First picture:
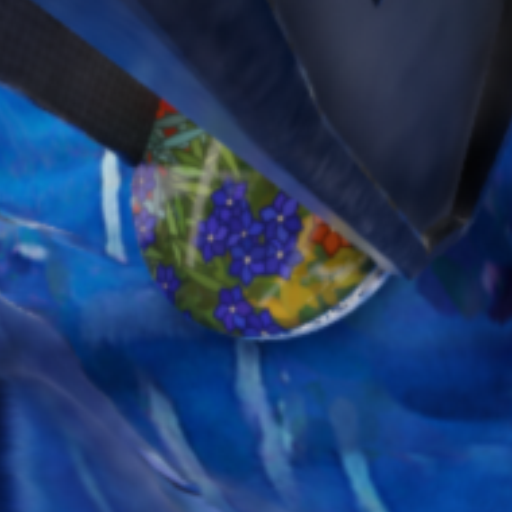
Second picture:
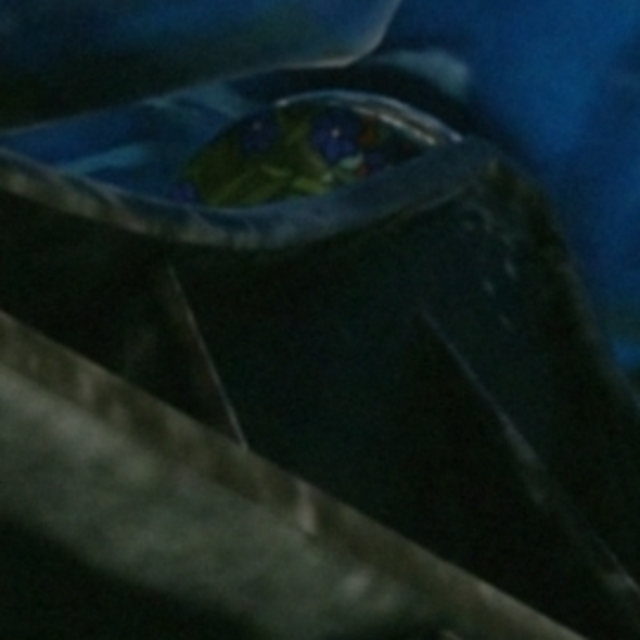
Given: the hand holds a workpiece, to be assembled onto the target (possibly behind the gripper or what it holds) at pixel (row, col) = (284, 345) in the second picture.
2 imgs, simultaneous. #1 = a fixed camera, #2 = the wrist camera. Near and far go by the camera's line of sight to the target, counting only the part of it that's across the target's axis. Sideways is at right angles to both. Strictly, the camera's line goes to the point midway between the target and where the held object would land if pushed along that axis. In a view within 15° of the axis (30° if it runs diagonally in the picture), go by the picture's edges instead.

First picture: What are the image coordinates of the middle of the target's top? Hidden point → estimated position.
(273, 195)
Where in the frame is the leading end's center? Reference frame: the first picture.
(258, 175)
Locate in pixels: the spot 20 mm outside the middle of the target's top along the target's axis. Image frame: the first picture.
(203, 122)
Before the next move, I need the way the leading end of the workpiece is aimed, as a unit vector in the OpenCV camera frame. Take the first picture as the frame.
[0.63, -0.04, 0.77]
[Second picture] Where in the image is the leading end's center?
(317, 309)
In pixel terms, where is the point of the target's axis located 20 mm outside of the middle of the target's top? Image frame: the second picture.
(265, 350)
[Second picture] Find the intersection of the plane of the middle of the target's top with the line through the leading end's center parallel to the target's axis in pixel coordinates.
(341, 289)
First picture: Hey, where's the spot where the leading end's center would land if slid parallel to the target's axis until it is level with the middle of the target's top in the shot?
(277, 195)
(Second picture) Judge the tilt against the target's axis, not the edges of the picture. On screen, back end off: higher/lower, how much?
Higher, 14°
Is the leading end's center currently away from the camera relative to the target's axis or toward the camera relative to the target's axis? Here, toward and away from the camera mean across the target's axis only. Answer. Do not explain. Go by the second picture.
Away
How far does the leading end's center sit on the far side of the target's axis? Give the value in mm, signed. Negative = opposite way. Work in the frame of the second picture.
1
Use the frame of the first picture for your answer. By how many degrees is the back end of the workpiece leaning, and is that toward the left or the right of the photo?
14°, toward the left.
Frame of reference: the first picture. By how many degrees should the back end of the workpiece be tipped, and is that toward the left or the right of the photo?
14°, toward the right.
